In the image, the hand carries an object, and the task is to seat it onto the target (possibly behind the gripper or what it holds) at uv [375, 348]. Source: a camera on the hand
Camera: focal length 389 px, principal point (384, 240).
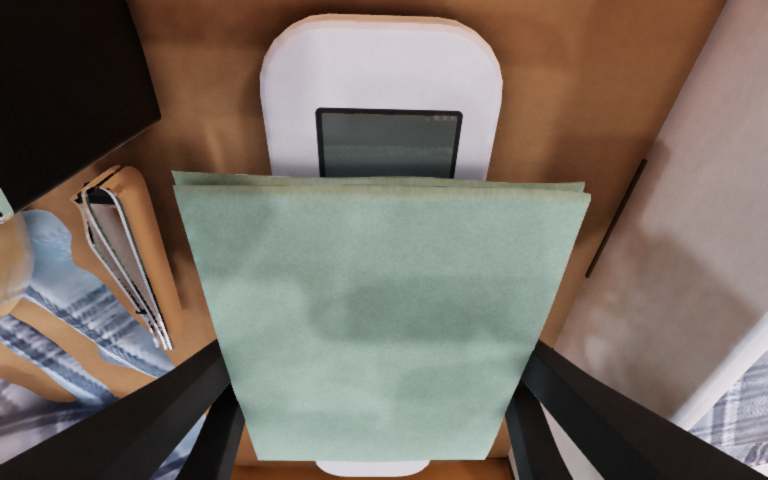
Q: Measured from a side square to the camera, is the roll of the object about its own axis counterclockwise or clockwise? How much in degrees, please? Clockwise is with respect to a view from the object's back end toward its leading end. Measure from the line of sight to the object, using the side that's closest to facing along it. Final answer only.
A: 1° clockwise

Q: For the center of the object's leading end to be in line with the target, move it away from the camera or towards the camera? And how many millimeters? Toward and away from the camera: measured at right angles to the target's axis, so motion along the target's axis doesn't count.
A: 2.8 mm away

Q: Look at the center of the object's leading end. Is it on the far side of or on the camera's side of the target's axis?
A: camera's side

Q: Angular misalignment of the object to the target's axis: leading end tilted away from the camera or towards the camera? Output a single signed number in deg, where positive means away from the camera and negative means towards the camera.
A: -1

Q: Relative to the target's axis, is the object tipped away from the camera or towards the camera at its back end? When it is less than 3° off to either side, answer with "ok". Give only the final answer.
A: ok

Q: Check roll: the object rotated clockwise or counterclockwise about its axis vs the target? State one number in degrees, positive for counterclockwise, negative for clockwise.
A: 0

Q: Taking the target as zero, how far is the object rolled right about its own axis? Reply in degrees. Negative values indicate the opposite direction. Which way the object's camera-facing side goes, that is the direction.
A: 0
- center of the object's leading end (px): (377, 345)
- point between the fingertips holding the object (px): (377, 336)
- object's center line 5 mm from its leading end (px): (377, 362)
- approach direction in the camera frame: [-0.01, -0.58, 0.82]
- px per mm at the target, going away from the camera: 2.5
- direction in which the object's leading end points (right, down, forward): [-0.01, -0.60, 0.80]
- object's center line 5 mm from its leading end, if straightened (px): (377, 362)
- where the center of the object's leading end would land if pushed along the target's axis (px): (377, 341)
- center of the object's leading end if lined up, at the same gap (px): (374, 352)
